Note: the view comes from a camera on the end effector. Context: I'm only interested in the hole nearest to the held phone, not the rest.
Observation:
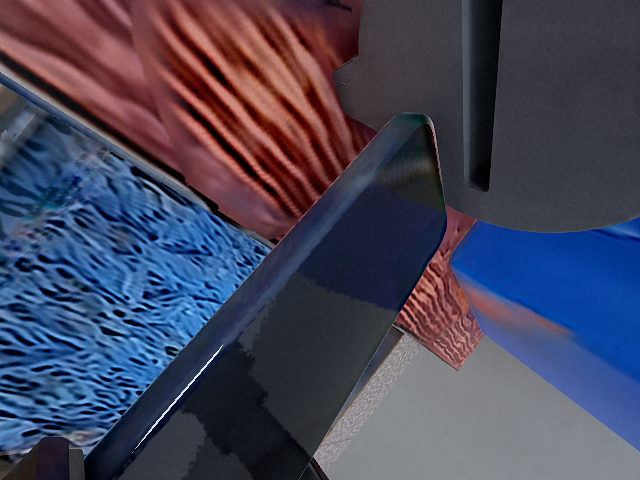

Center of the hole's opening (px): (478, 109)
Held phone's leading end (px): (432, 177)
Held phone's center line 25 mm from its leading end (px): (397, 228)
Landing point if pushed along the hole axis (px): (456, 154)
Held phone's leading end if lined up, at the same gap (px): (450, 135)
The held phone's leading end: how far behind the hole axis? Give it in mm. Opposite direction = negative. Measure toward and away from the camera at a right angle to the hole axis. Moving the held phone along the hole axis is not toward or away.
20
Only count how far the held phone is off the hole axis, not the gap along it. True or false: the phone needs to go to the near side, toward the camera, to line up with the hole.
True
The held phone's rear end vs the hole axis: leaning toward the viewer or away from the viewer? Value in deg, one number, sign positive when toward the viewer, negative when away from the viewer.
1
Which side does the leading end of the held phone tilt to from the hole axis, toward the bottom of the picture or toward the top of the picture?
Up
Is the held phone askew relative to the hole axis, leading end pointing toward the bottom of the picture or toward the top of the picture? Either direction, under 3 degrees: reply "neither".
Up
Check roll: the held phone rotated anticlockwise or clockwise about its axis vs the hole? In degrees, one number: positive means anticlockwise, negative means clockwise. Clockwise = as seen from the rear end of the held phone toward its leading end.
-1
